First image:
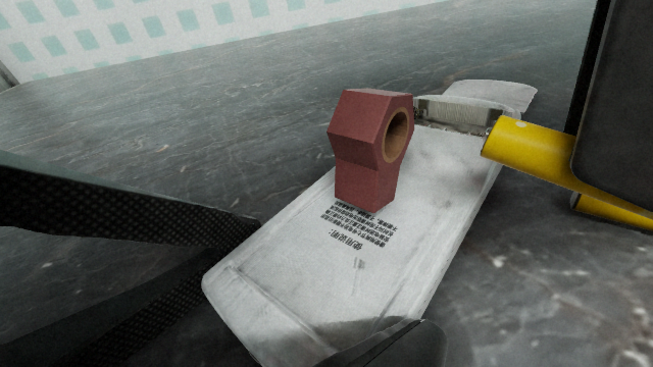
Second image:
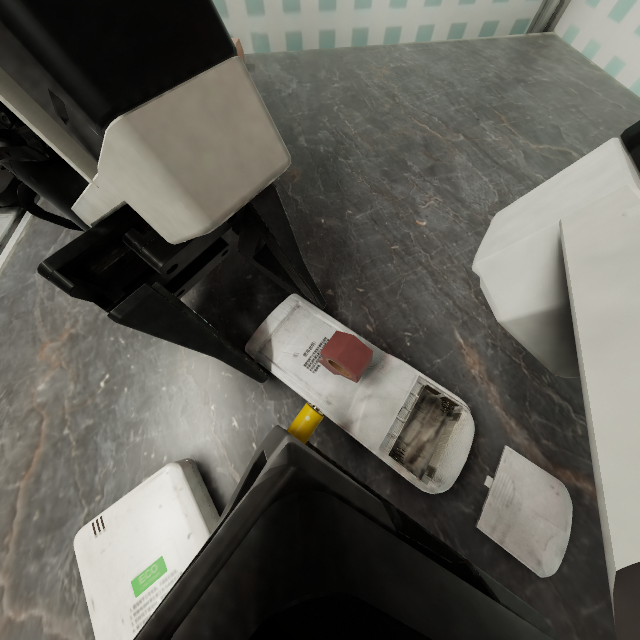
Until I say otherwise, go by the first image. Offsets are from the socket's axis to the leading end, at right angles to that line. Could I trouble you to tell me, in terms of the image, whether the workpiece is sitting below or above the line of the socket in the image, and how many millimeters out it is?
Above, 4.7 mm
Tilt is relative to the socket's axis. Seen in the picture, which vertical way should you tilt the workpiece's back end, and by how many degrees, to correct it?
Up, 8°
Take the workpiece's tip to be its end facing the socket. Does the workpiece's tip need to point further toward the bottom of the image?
Yes
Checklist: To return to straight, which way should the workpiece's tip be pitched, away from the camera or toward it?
The tip should be pitched 4° away from the camera.
